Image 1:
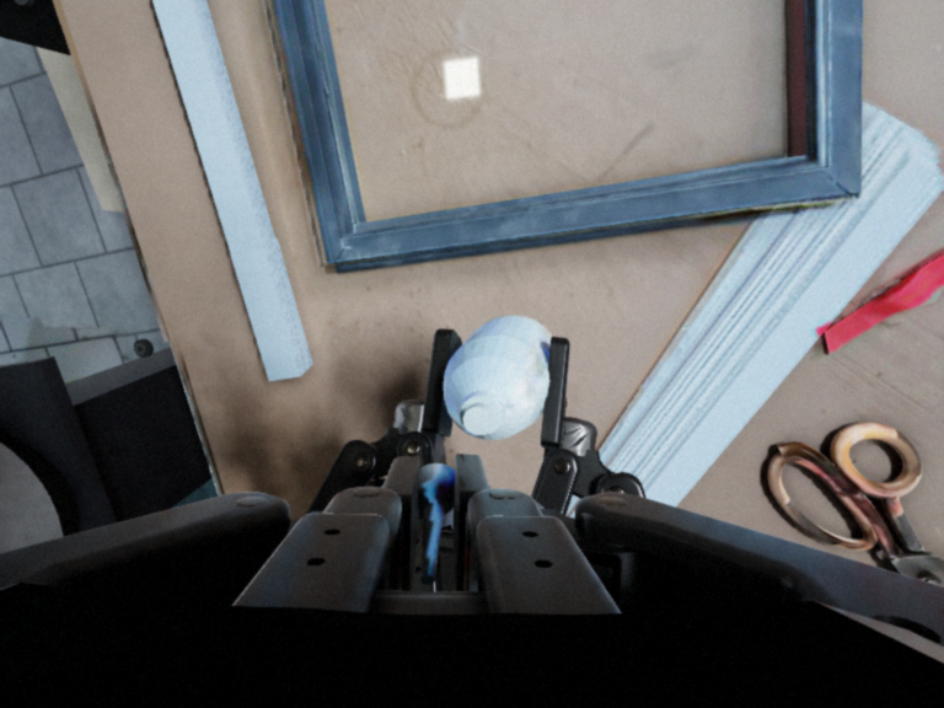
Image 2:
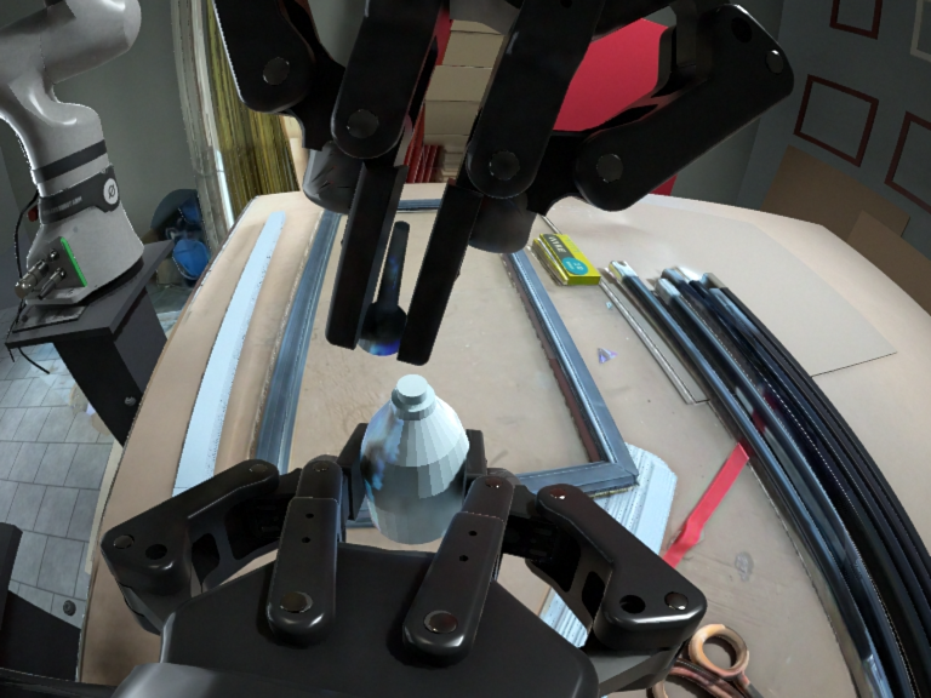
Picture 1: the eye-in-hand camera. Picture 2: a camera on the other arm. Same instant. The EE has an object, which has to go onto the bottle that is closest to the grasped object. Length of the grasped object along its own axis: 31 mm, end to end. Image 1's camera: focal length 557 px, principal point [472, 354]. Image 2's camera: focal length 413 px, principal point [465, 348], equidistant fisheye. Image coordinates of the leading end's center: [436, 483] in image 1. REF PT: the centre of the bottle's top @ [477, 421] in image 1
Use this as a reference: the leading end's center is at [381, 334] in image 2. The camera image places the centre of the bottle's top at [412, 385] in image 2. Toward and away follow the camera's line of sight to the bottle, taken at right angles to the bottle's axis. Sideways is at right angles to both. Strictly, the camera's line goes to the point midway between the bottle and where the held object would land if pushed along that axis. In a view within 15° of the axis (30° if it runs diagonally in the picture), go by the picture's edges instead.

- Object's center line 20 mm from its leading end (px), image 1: [430, 538]
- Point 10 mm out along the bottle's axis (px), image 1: [470, 434]
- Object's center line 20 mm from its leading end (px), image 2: [392, 269]
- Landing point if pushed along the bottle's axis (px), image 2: [388, 404]
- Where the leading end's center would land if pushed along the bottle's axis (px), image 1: [458, 443]
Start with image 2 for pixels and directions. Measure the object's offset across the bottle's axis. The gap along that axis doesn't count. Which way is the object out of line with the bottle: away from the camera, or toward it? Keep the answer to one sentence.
It is out of line toward the camera.
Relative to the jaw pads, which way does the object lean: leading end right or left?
Right
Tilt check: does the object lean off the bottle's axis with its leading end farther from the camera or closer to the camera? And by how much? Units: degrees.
10.4° farther
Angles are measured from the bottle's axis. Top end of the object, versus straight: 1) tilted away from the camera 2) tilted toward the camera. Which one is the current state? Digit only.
2
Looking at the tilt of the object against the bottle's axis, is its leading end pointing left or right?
Left
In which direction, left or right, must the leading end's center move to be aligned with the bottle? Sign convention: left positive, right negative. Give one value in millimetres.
-7
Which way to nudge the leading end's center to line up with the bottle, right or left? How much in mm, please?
7 mm right
